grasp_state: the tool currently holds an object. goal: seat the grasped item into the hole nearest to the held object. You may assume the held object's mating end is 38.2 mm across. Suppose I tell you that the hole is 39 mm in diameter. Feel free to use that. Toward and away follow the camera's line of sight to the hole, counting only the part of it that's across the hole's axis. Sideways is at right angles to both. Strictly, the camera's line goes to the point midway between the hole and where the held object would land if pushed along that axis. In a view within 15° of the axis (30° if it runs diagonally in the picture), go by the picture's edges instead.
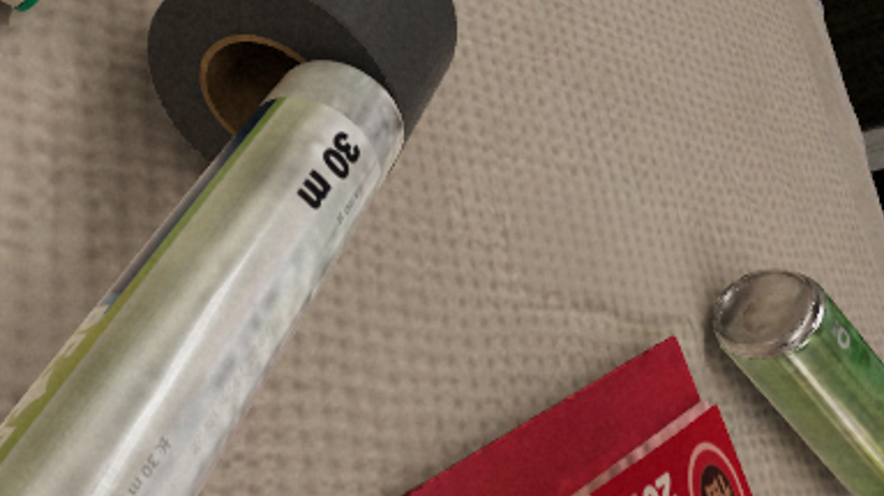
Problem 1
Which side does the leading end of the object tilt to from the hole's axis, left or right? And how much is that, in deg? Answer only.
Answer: Right, 1°

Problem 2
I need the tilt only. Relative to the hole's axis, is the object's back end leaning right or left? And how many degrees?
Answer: Left, 1°

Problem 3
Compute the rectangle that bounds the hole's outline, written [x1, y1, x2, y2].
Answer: [206, 41, 329, 153]

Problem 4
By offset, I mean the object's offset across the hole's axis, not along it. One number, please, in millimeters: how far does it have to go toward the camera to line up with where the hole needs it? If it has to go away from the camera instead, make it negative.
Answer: -13.7 mm

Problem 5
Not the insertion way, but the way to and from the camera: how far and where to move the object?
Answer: 13.7 mm farther from the camera

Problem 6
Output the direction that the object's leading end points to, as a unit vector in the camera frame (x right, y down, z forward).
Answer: [0.49, -0.60, 0.64]

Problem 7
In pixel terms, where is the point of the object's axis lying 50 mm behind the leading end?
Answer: x=255, y=237

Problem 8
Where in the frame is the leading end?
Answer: x=340, y=115

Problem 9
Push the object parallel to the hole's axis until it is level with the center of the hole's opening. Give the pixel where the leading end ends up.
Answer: x=343, y=111

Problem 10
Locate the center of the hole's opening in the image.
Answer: x=266, y=99

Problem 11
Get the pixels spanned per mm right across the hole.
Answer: 3.5

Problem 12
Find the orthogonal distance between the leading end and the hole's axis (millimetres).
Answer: 23.7 mm
